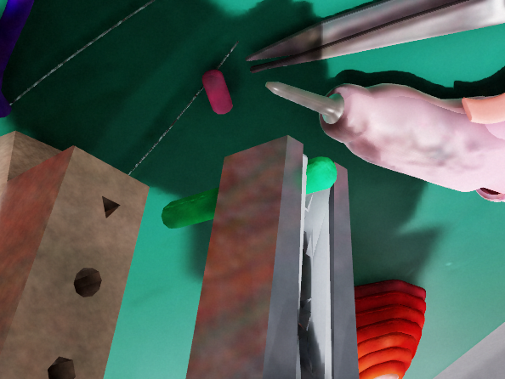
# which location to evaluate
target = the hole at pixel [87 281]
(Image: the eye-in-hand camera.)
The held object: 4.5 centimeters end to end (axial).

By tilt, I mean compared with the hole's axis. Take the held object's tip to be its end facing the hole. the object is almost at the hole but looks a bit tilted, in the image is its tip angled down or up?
its tip is angled up.

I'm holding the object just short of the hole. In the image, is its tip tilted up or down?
Up

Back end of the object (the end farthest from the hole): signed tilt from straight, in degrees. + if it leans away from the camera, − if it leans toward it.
-3.5°

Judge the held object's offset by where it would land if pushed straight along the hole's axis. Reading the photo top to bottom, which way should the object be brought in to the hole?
Toward the bottom

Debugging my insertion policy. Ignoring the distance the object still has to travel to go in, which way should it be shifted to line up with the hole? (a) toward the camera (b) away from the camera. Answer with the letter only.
a
